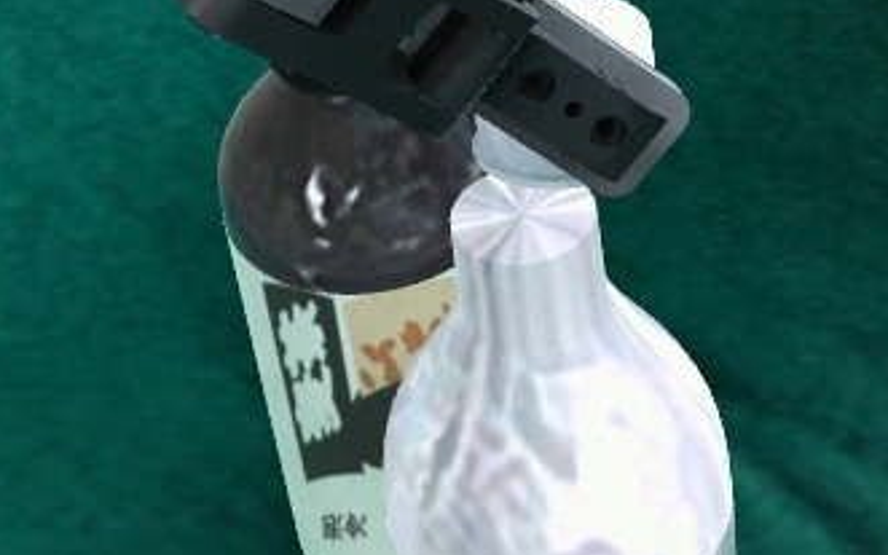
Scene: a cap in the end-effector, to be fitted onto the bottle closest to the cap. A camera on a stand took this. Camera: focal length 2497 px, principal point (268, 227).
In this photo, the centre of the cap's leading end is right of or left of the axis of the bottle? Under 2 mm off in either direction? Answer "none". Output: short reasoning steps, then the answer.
Lower end at (570, 140), bottle at (522, 213)
Gap along the axis ≈ 8.4 mm
Pushed straight on, it lands at (573, 176)
Its miss has a component of 54.1 px right
Scale that way ≈ 5.62 px/mm
Offset = 54.1 / 5.62 = 9.6 mm
=> Right
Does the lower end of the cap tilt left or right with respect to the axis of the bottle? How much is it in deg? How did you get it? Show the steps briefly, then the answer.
Lower end at (570, 140)
10 mm back along its center line: (564, 90)
If it were straight, that would be at (566, 96)
The difference has a component of 1.4 px left
At about 5.74 px/mm, that's 1.4 / 5.74 = 0.2 mm
Its rear end leans asin(0.2 / 10) = 1° that way, so its lower end points right
=> Right, 1 degree
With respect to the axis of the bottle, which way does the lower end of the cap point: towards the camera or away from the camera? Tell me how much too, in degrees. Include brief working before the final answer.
If it were straight, the cap would be seen about 50° from end-on
It's seen about 61° from end-on
Its rear end leans 61 - 50 = 11° away from the camera, so its lower end points towards the camera
=> Towards, 11 degrees
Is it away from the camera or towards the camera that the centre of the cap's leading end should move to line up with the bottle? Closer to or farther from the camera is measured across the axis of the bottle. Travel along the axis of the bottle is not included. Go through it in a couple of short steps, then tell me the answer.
Lower end at (570, 140), bottle at (522, 213)
Gap along the axis ≈ 8.4 mm
Pushed straight on, it lands at (573, 176)
Its miss has a component of 32.7 px away from the camera
Scale that way ≈ 3.69 px/mm
Offset = 32.7 / 3.69 = 8.9 mm
=> Towards
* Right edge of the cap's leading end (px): (668, 128)
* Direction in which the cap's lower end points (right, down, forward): [0.16, 0.86, 0.49]
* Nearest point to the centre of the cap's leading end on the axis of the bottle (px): (519, 178)
